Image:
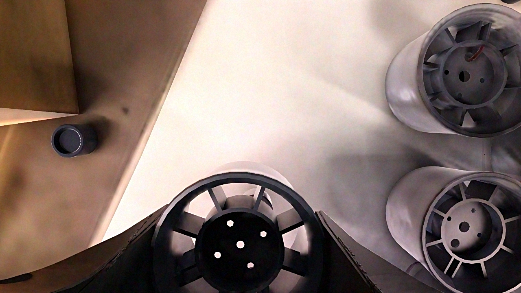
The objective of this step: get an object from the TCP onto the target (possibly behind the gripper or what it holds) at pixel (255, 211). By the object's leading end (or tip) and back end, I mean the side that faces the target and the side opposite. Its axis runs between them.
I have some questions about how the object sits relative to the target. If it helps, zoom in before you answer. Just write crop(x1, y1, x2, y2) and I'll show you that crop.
crop(140, 103, 330, 293)
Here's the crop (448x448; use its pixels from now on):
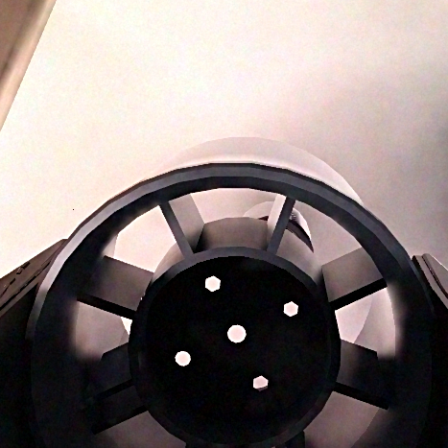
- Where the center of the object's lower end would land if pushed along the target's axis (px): [247, 244]
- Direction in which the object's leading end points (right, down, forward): [-0.01, -0.08, 1.00]
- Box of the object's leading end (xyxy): [105, 136, 381, 407]
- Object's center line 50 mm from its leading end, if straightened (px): [233, 367]

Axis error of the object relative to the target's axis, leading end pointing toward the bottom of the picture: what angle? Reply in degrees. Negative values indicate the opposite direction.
-1.0
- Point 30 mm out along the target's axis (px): [274, 293]

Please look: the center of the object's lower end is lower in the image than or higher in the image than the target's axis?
Higher
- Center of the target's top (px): [273, 256]
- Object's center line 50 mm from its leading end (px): [231, 373]

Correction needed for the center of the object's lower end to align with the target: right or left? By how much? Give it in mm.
Right, 6 mm

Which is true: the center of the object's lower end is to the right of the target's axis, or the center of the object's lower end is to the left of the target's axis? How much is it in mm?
Left, 6 mm
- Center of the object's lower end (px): [244, 273]
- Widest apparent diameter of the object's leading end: 277 px
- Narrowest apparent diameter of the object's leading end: 270 px
